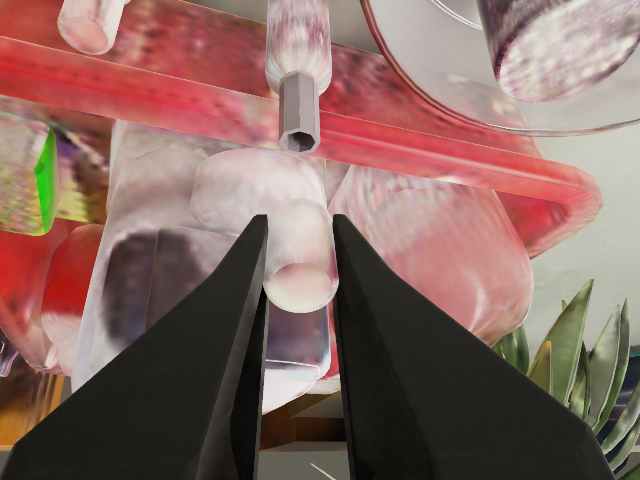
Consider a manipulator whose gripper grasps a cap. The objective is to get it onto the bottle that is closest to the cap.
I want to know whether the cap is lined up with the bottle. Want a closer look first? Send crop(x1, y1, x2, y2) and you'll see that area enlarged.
crop(90, 70, 410, 390)
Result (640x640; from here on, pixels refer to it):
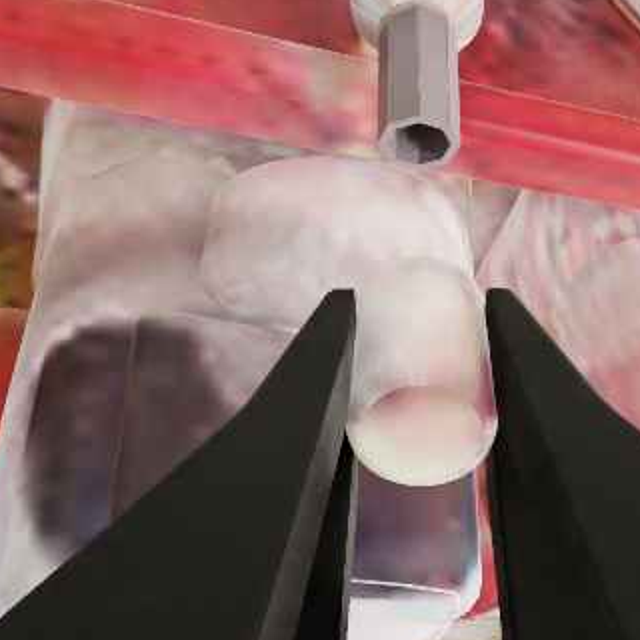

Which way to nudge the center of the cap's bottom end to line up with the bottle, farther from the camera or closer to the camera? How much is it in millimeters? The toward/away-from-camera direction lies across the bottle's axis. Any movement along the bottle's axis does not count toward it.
5 mm farther

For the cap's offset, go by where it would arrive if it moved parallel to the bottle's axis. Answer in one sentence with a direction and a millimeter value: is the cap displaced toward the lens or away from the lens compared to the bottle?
It is displaced 5 mm toward the lens.

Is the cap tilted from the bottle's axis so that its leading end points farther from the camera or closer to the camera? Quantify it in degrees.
28 degrees farther

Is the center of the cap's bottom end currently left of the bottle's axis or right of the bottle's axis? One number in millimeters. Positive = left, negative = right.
0

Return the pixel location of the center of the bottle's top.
(419,144)

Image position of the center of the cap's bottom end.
(422,308)

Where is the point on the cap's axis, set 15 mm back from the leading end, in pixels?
(422,375)

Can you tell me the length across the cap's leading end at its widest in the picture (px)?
127

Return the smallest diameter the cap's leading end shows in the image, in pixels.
107

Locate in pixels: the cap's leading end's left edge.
(359,308)

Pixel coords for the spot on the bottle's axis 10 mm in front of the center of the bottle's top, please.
(419,197)

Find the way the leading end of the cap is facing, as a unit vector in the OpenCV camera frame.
[-0.03, -0.56, 0.83]

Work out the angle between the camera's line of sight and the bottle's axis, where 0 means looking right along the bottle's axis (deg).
50

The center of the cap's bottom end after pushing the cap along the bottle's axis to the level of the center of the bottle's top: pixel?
(420,122)

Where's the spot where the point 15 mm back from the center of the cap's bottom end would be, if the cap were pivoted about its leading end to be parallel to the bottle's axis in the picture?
(423,412)
